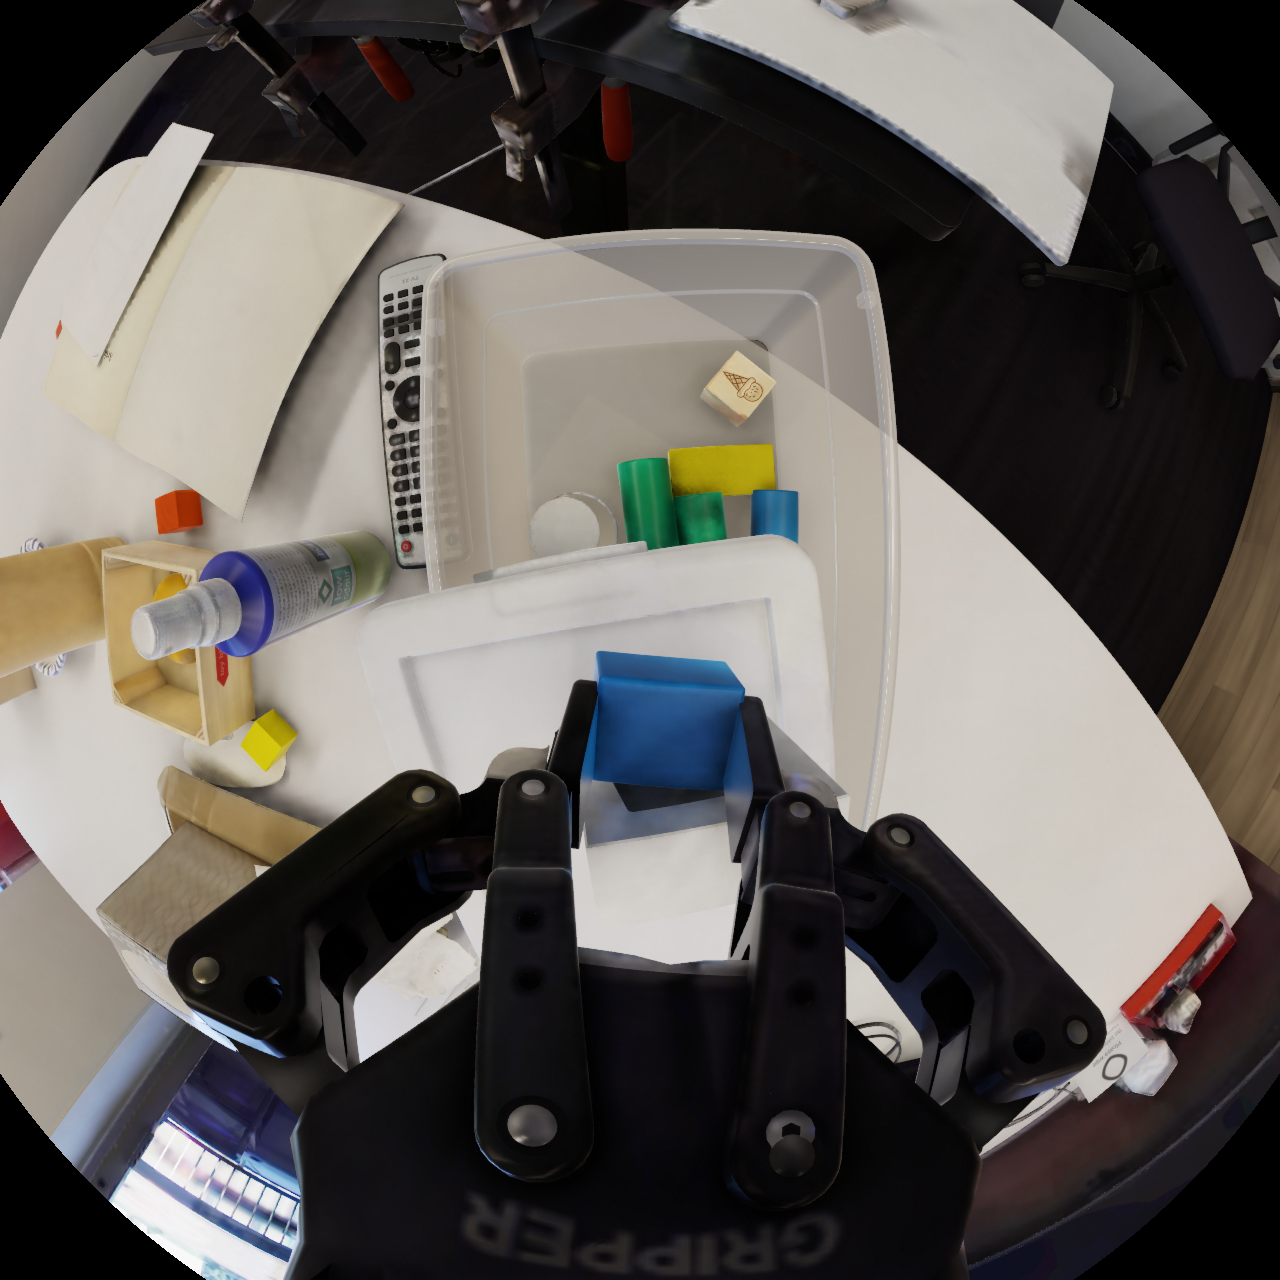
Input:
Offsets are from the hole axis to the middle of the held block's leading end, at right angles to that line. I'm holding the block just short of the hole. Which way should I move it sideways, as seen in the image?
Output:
Right.
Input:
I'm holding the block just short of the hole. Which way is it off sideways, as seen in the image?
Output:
Left.
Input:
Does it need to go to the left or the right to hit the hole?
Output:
right
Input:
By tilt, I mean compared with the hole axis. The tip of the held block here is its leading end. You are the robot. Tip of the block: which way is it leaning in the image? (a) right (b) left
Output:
b
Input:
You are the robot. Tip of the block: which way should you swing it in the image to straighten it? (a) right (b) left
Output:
a
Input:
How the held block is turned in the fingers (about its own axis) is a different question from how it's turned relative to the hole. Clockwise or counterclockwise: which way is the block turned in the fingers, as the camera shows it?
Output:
counterclockwise
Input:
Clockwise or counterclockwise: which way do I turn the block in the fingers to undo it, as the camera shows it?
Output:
clockwise
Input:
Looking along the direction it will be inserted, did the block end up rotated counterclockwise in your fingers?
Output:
Yes
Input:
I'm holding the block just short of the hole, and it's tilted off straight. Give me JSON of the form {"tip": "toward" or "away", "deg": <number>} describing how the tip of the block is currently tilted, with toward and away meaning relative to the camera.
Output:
{"tip": "away", "deg": 5.3}
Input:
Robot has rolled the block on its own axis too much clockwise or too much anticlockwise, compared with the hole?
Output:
clockwise
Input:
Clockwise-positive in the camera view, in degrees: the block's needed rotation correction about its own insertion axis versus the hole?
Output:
-9.4°
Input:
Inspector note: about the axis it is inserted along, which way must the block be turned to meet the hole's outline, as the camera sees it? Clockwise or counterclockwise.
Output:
counterclockwise
